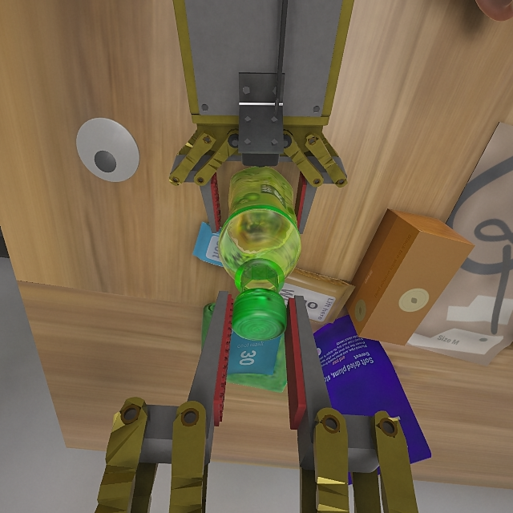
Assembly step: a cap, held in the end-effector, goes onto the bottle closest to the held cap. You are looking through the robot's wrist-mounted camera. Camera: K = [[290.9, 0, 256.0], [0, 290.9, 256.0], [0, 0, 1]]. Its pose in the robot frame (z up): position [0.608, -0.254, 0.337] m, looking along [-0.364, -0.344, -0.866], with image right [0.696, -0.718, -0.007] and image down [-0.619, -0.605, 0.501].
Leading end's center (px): (259, 302)
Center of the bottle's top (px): (259, 293)
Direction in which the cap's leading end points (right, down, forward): [0.03, -0.73, 0.68]
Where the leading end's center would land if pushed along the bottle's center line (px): (259, 290)
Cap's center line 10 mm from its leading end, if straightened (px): (259, 314)

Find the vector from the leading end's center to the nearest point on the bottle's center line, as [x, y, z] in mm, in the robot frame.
[-1.6, -1.6, 0.0]

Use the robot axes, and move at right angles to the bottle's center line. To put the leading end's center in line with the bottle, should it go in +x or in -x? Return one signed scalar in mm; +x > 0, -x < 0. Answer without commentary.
-1.6

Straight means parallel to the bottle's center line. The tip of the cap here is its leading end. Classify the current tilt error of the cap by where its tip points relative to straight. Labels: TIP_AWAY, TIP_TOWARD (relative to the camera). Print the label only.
TIP_TOWARD

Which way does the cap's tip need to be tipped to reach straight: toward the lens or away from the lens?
Away from the lens, by 17°.

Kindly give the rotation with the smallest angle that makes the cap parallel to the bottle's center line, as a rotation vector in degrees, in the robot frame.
[-11, 13, 0]

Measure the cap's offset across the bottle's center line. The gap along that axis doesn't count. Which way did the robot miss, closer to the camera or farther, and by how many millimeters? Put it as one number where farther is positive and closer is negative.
-2.3 mm

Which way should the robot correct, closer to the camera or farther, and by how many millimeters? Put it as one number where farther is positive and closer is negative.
+2.3 mm

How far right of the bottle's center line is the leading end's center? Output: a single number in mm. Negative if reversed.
-0.1

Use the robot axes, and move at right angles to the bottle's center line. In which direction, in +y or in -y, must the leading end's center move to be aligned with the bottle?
-y

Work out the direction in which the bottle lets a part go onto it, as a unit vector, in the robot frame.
[0.00, 0.00, -1.00]
